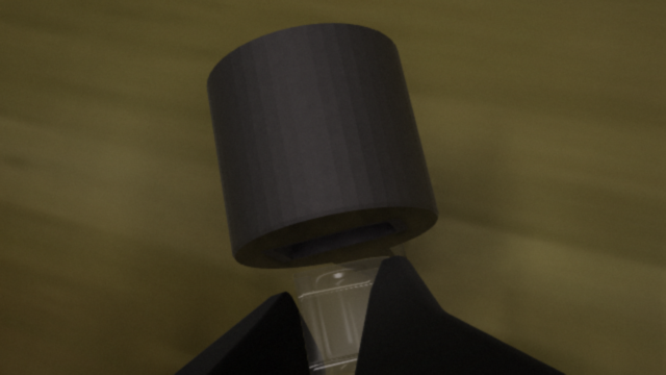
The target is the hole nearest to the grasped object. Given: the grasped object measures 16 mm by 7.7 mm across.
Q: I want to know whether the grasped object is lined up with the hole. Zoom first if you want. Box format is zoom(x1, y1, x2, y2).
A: zoom(230, 145, 460, 375)
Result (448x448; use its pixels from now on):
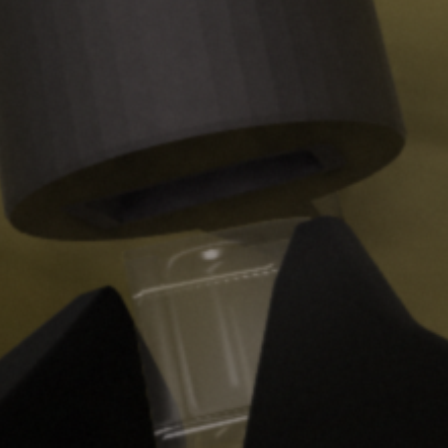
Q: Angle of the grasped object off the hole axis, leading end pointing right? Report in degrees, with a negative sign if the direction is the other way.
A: -1
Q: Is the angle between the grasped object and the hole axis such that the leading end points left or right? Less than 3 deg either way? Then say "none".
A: none
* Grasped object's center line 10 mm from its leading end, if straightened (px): [245, 369]
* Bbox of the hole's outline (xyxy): [88, 151, 324, 220]
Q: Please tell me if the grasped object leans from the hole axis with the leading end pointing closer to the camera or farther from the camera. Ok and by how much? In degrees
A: Farther, 16 deg
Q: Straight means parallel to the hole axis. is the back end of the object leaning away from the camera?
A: no
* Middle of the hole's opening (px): [208, 187]
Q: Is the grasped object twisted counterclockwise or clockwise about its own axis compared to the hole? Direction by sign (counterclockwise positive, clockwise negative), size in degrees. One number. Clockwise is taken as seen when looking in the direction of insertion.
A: -14
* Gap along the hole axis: 4.0 mm
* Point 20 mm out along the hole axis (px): [261, 445]
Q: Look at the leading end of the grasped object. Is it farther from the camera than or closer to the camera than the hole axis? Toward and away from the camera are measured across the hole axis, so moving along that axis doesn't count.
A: Farther
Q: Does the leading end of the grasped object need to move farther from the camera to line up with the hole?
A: No
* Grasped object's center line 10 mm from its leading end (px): [246, 360]
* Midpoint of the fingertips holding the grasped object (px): [236, 321]
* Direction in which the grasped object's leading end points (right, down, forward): [-0.19, -0.81, 0.55]
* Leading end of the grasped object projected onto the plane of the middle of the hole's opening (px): [210, 197]
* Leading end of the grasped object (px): [220, 245]
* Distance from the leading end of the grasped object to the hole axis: 3.7 mm
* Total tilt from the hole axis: 16 deg
